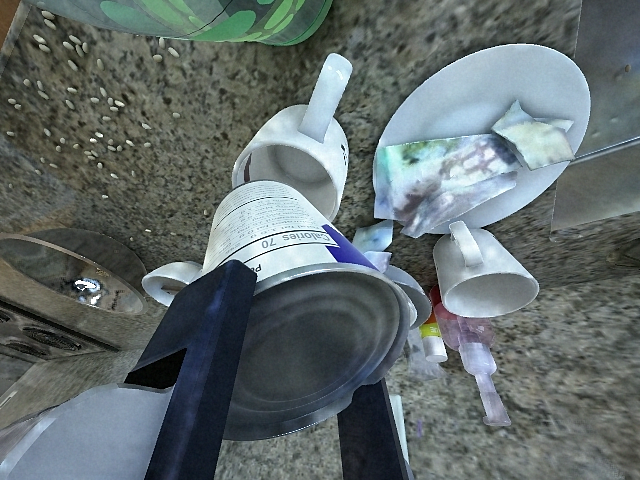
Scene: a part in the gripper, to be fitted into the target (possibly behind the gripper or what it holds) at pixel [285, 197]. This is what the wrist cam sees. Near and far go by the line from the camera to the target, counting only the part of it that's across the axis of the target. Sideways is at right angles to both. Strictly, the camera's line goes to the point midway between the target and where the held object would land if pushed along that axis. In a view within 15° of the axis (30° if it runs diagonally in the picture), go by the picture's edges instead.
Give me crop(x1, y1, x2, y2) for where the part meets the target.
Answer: crop(0, 70, 390, 460)
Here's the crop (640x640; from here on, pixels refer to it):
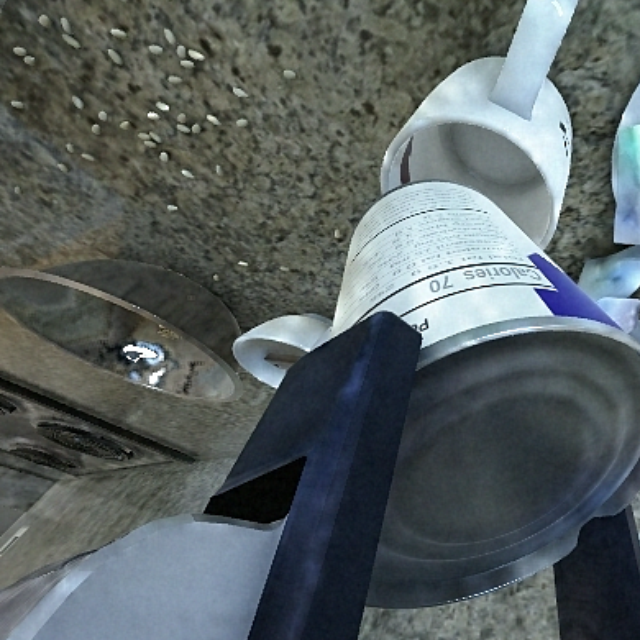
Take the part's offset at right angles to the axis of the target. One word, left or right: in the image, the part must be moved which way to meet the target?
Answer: right
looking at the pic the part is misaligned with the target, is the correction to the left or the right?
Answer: to the right
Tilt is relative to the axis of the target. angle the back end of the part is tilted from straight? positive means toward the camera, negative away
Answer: +26°
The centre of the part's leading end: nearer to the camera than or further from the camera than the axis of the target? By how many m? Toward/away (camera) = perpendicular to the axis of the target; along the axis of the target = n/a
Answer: 0.014 m further
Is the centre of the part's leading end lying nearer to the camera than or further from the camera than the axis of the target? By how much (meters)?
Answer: 0.014 m further
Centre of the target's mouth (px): [468, 208]
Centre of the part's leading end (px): [438, 262]
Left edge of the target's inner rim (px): [387, 167]
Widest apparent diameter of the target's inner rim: 173 px
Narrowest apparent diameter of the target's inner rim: 139 px
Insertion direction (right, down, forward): [0.13, -0.67, 0.73]
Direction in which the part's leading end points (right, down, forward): [-0.33, -0.43, 0.84]
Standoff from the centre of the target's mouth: 0.028 m
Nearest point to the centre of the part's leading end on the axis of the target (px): [452, 242]
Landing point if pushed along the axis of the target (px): [455, 227]
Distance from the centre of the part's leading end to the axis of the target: 0.014 m
